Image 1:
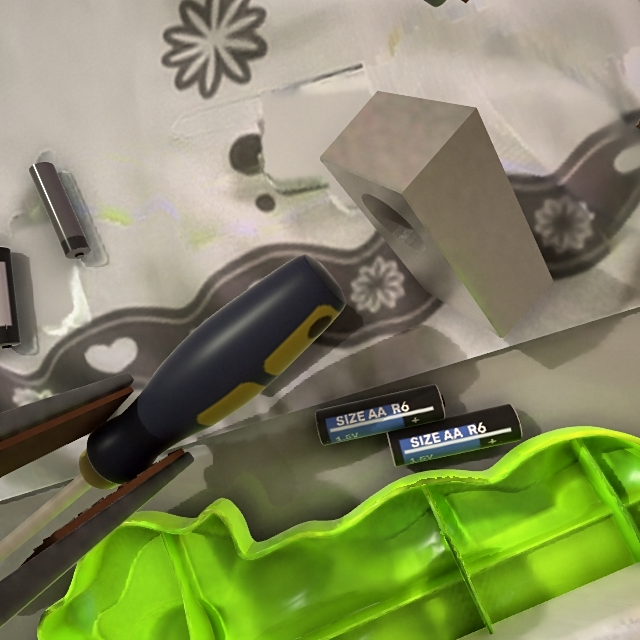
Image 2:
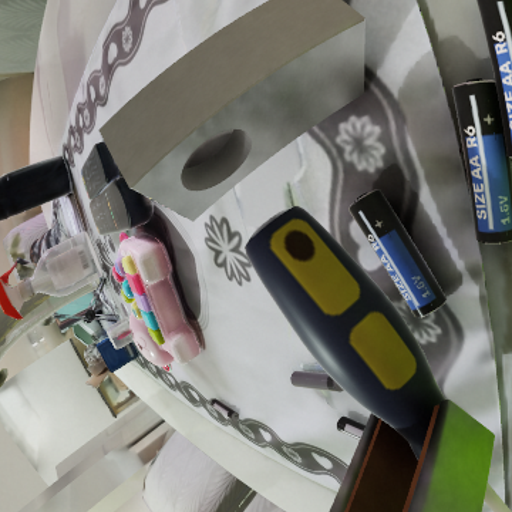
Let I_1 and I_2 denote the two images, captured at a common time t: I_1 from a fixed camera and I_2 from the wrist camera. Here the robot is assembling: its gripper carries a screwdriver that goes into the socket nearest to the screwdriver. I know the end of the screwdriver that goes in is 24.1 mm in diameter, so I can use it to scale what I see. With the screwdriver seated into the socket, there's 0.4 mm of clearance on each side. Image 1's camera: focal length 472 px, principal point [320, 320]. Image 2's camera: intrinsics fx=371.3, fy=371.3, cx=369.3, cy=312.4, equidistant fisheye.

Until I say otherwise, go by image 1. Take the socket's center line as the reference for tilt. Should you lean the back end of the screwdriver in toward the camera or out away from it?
toward
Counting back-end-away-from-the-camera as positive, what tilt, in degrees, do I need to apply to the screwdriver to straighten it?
-10 degrees
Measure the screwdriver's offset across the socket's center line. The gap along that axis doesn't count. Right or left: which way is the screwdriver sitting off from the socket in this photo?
left
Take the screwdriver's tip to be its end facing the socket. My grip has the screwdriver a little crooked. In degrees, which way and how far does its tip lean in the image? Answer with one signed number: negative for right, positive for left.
-9°
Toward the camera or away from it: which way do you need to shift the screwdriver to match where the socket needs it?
Toward
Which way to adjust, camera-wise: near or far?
Near.
